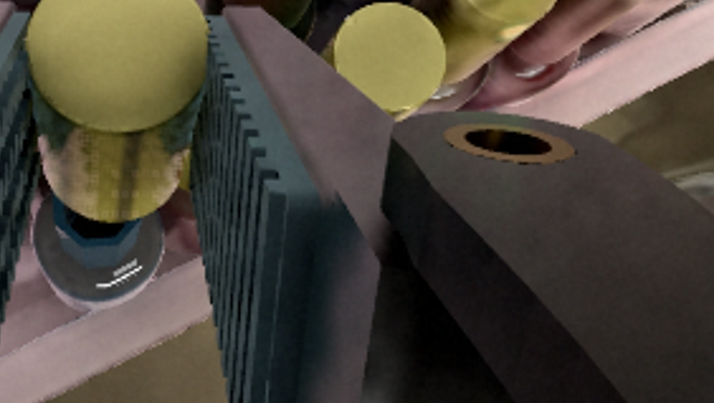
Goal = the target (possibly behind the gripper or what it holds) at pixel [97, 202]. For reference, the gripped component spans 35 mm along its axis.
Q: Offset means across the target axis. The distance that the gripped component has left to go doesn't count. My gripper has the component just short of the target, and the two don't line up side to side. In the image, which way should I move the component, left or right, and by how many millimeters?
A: Left, 3 mm
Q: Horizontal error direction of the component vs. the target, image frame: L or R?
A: R
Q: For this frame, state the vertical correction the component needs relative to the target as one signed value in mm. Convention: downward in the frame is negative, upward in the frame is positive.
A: -3 mm
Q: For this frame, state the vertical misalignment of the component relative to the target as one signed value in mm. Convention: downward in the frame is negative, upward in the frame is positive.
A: +3 mm
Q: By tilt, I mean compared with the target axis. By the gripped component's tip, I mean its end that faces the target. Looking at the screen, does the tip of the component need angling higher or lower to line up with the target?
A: Higher
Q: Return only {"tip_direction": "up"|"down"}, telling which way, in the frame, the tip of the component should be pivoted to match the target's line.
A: {"tip_direction": "up"}
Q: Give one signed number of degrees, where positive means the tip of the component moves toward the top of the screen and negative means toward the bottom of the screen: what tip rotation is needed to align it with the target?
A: 6
